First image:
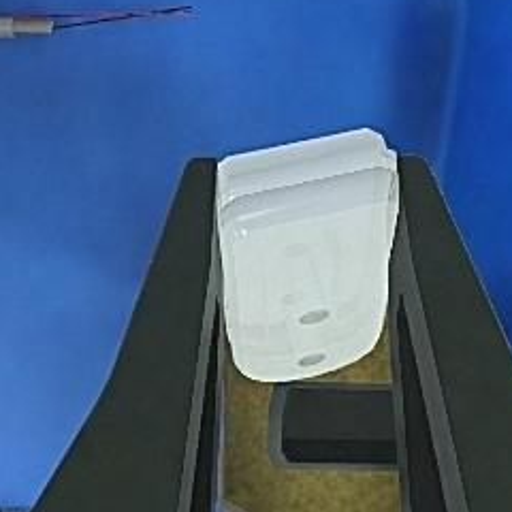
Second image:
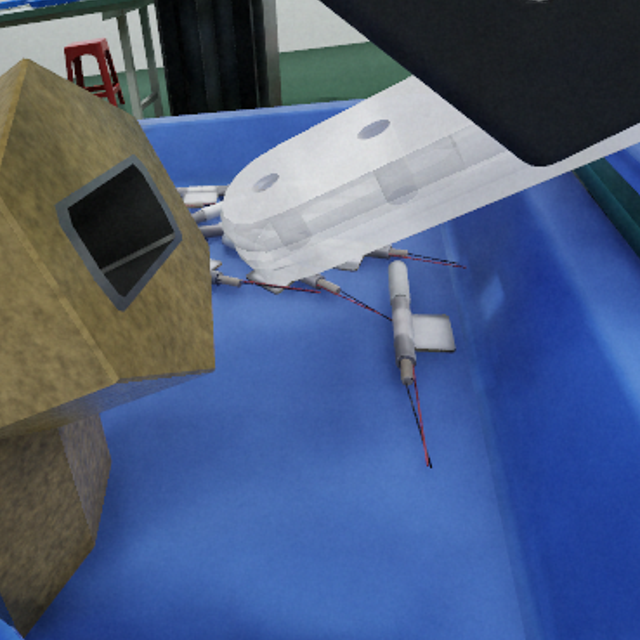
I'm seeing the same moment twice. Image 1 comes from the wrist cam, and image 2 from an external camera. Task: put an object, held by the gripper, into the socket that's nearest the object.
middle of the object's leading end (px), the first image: (302, 349)
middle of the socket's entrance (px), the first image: (359, 426)
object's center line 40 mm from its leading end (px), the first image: (306, 214)
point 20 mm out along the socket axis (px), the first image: (376, 381)
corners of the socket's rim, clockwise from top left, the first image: (282, 387), (433, 390), (436, 463), (281, 462)
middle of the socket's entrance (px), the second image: (128, 224)
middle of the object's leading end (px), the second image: (233, 235)
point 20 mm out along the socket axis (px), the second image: (265, 151)
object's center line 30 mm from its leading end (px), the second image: (455, 132)
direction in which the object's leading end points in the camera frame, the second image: [-0.83, 0.36, 0.42]
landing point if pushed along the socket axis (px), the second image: (184, 258)
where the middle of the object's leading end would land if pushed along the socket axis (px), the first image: (298, 368)
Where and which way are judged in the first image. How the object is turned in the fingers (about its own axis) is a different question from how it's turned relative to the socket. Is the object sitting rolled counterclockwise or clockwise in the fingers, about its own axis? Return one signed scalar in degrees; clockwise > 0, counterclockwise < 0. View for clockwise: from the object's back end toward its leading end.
-13.4
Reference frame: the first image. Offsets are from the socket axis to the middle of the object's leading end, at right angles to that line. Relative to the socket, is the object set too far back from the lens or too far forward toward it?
Too far back from the lens, 7 mm.
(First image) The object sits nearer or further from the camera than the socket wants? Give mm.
Further, 7 mm.
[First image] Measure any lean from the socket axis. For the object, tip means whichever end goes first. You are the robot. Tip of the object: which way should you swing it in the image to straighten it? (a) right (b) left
b
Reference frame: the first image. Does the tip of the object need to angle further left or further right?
Further left
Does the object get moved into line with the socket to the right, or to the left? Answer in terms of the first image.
right
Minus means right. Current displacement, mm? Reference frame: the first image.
11 mm
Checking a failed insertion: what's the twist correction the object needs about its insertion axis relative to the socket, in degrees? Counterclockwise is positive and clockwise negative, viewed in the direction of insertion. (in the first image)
-15.0°
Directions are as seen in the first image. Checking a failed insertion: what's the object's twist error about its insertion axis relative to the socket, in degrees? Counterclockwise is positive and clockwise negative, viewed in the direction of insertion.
15.0°
